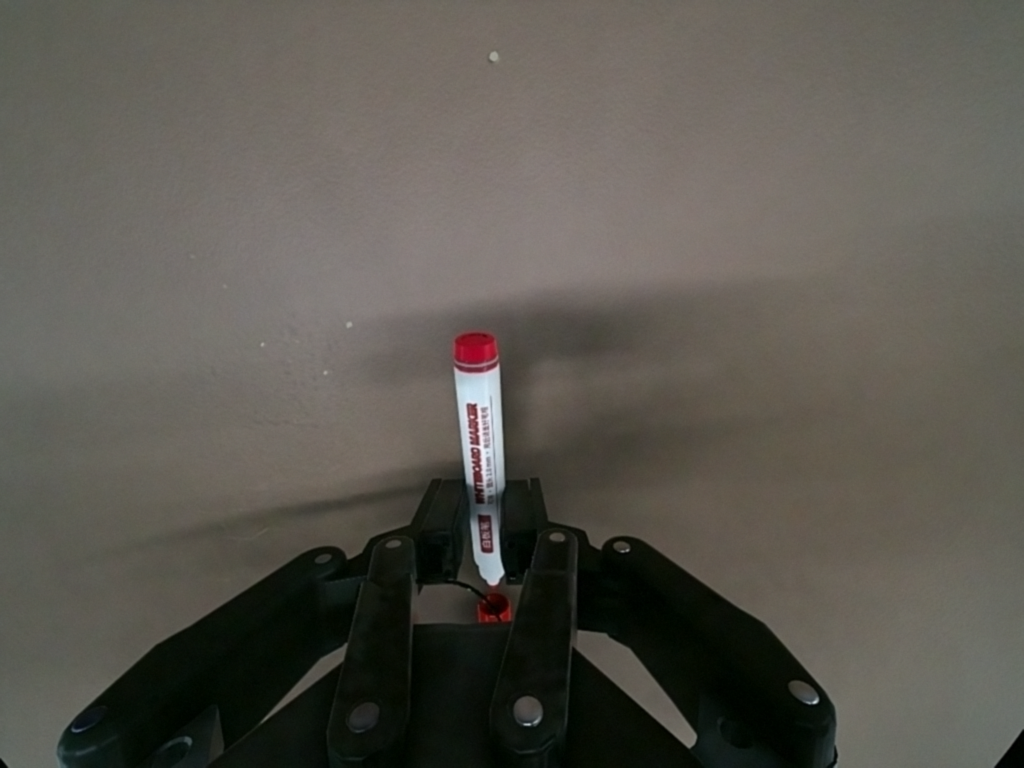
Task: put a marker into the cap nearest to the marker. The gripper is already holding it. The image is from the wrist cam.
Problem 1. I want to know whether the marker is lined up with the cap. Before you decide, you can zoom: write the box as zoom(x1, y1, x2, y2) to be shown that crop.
zoom(400, 500, 540, 640)
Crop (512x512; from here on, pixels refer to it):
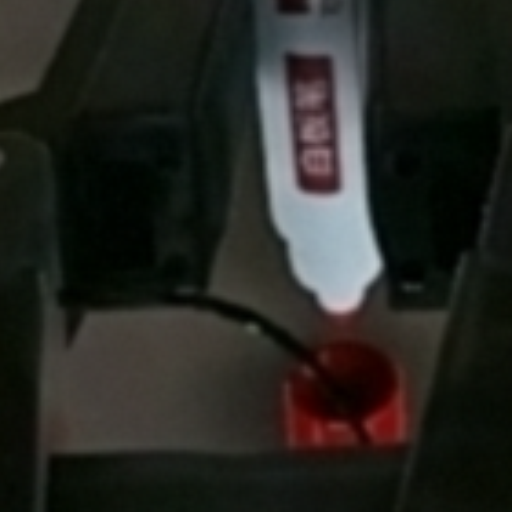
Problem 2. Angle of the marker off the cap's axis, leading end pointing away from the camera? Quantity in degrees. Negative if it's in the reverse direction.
15
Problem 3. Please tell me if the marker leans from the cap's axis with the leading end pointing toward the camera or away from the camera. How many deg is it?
away, 15°
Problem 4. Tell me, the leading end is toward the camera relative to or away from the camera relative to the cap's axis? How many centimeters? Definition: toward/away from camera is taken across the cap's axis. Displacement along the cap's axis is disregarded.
toward, 0.15 cm
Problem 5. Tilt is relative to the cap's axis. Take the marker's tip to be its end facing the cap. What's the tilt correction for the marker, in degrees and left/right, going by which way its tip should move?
2° left
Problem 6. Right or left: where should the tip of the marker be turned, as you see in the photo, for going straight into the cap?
left
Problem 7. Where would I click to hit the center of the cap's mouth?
(344, 381)
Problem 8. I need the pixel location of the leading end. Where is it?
(342, 318)
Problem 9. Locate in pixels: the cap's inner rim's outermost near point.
(345, 418)
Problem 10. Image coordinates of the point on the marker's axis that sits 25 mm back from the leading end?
(333, 198)
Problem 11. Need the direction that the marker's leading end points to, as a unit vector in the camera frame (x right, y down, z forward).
[0.03, 0.88, 0.47]
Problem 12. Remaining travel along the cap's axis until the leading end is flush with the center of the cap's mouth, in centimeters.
1.18 cm
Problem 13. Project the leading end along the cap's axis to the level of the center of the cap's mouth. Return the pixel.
(345, 389)
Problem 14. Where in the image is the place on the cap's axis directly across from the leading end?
(341, 310)
